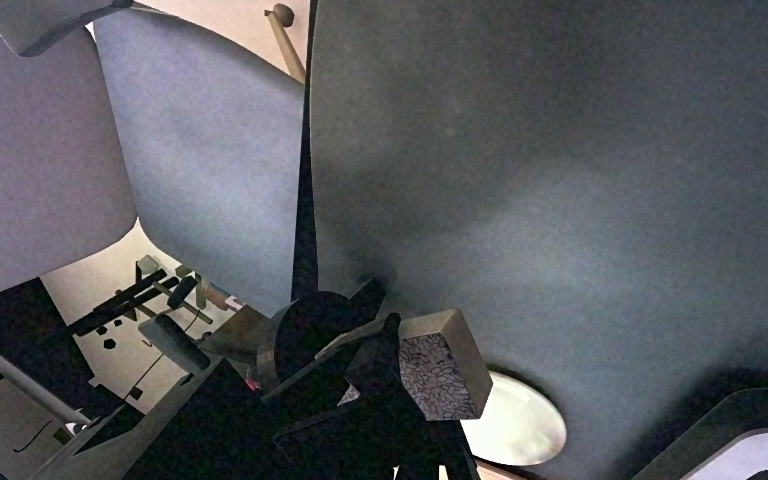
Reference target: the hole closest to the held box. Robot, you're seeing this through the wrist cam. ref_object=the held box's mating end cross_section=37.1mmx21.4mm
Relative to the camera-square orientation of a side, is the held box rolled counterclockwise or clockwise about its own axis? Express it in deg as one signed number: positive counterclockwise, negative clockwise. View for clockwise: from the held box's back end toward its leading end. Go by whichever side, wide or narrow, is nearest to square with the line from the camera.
+29
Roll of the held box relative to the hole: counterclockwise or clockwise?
Clockwise
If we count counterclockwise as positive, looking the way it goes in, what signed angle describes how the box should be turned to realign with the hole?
14°
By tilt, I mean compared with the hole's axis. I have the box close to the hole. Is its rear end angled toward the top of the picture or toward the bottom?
Bottom
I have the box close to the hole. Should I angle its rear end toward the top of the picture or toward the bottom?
Top
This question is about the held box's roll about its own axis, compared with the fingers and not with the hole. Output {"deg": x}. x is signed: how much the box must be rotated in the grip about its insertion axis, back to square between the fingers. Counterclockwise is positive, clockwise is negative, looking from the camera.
{"deg": 14}
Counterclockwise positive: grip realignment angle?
+14°
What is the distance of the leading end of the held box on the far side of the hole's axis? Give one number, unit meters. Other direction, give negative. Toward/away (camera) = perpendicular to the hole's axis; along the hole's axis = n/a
-0.005
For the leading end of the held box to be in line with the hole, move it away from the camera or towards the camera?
Away
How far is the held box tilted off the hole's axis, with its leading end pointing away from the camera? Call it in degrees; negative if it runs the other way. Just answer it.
-6
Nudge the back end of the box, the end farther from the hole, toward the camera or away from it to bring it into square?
Toward the camera
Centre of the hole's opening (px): (333, 352)
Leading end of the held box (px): (341, 376)
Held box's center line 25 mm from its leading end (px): (378, 372)
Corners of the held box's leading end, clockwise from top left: (312, 356), (339, 334), (367, 395), (344, 422)
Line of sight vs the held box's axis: 44°
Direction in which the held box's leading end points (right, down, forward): [-0.77, 0.31, 0.56]
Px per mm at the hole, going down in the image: 1.9
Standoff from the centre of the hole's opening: 0.008 m
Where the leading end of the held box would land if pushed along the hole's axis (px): (332, 379)
